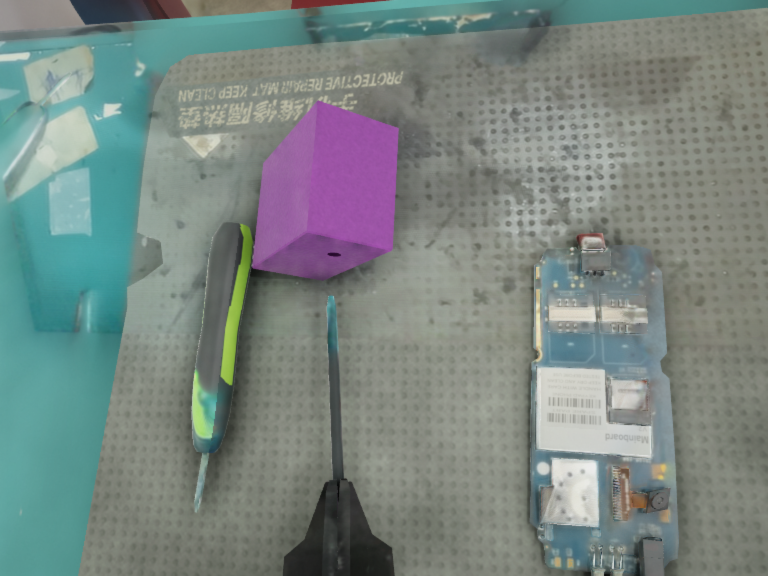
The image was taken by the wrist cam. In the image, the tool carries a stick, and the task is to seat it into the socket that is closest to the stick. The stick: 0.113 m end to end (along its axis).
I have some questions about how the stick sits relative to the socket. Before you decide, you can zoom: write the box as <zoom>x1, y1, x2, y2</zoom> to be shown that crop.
<zoom>260, 220, 420, 380</zoom>
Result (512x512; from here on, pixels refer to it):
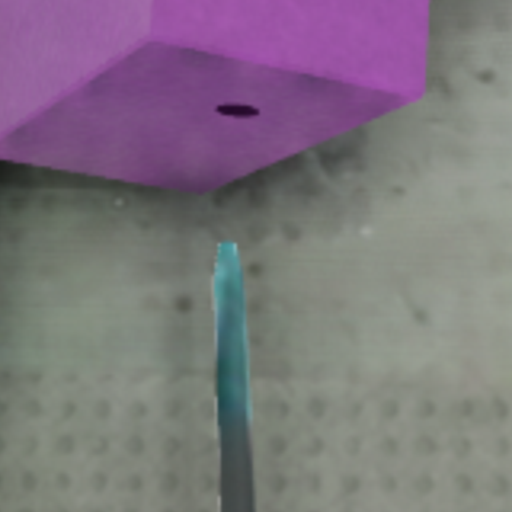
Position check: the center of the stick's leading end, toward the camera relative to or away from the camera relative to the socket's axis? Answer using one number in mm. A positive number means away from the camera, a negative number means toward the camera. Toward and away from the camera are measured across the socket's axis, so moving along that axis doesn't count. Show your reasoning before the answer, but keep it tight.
Leading end at [227, 244], socket at [237, 110]
Gap along the axis ≈ 13.1 mm
Pushed straight in, it lands at [235, 130]
Its miss has a component of 20.2 px away from the camera
Scale that way ≈ 2.43 px/mm
Offset = 20.2 / 2.43 = 8.3 mm
So: 8.3
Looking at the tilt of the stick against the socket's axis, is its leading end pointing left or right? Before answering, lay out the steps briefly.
Leading end at [227, 244]
20 mm back along its center line: [234, 420]
If it were straight, that would be at [214, 423]
The difference has a component of 19.7 px right
At about 9.27 px/mm, that's 19.7 / 9.27 = 2.1 mm
Its back end leans asin(2.1 / 20) = 6° that way, so its leading end points left
So: left
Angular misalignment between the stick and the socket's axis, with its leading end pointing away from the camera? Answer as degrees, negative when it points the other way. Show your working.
If it were straight, the stick would be seen about 78° from end-on
It's seen about 72° from end-on
Its back end leans 78 - 72 = 6° toward the camera, so its leading end points away from the camera
So: 6
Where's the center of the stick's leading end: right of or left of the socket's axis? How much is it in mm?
left, 0.1 mm
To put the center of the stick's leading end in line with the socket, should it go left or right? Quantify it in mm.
right, 0.1 mm
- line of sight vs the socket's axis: 74°
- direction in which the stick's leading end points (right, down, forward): [-0.07, -0.95, 0.32]
